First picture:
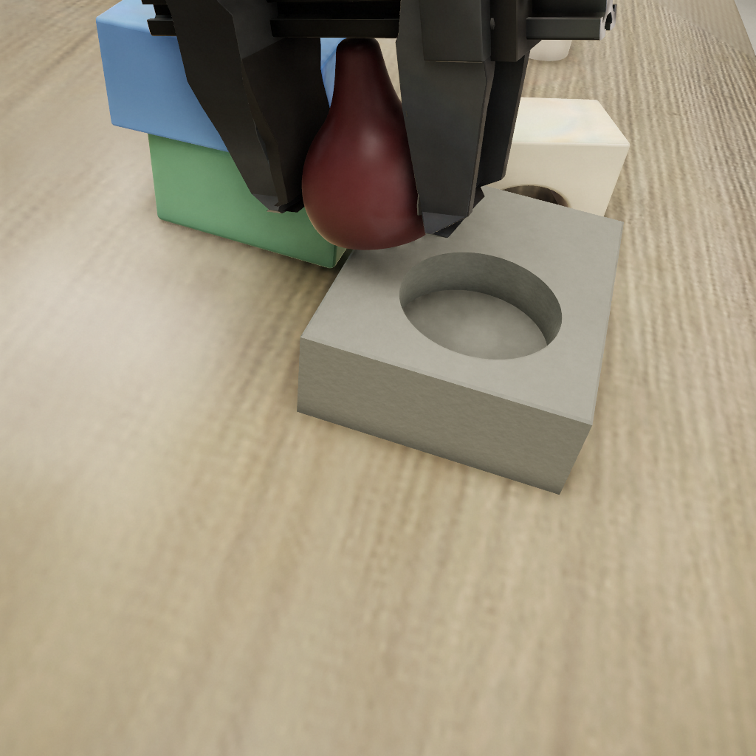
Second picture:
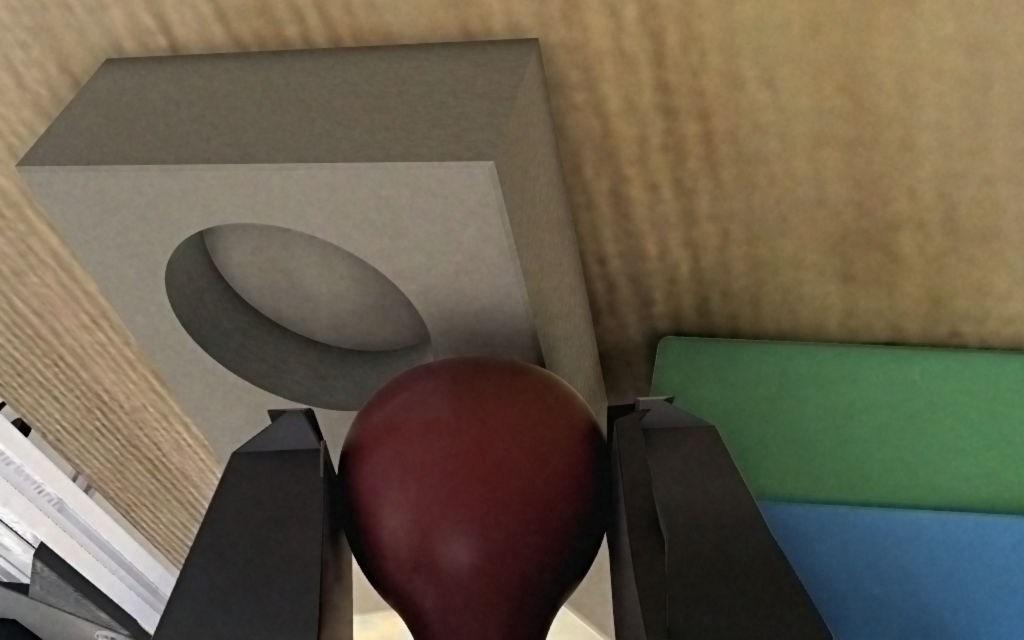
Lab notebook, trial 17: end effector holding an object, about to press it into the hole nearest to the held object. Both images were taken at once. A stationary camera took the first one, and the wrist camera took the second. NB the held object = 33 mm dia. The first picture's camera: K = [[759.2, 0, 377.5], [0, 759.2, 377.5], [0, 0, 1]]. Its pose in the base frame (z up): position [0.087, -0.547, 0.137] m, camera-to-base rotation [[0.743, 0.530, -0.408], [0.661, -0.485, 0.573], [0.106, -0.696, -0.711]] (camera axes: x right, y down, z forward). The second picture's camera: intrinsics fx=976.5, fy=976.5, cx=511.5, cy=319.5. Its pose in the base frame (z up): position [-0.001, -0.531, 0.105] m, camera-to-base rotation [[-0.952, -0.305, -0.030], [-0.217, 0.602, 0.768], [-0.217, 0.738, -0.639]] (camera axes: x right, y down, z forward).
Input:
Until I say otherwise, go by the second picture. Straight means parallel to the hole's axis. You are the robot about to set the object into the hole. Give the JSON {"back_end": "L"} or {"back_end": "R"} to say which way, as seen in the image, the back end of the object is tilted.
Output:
{"back_end": "R"}
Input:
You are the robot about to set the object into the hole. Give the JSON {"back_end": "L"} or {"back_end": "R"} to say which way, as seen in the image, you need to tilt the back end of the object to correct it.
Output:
{"back_end": "L"}
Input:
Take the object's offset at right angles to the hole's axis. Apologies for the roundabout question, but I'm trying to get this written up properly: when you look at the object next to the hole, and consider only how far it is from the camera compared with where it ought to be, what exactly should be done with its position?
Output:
Move it farther from the camera
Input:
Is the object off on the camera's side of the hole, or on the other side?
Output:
the camera's side
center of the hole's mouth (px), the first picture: (480, 301)
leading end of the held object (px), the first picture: (379, 222)
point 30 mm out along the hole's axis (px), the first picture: (510, 190)
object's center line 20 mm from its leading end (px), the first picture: (368, 137)
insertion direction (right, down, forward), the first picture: [-0.11, 0.70, 0.71]
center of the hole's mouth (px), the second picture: (298, 326)
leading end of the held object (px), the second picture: (473, 421)
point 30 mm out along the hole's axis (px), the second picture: (209, 512)
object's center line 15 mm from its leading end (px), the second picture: (477, 529)
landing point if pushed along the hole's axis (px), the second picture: (494, 353)
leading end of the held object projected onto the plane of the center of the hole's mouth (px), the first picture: (374, 261)
